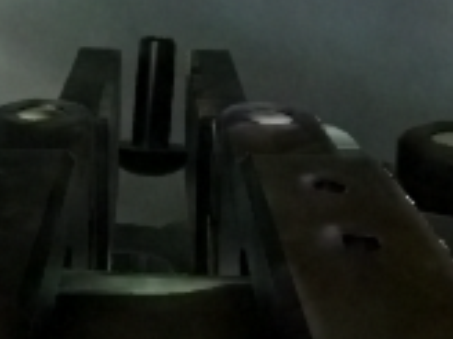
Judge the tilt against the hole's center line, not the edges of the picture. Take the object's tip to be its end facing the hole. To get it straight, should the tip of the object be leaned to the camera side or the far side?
Lean it 10° to the far side.
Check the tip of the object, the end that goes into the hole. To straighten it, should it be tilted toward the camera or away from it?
Away from it
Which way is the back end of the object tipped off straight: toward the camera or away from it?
The back end is tipped away from the camera.
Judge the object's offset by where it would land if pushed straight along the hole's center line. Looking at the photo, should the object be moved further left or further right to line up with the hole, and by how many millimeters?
Further left, 2 mm
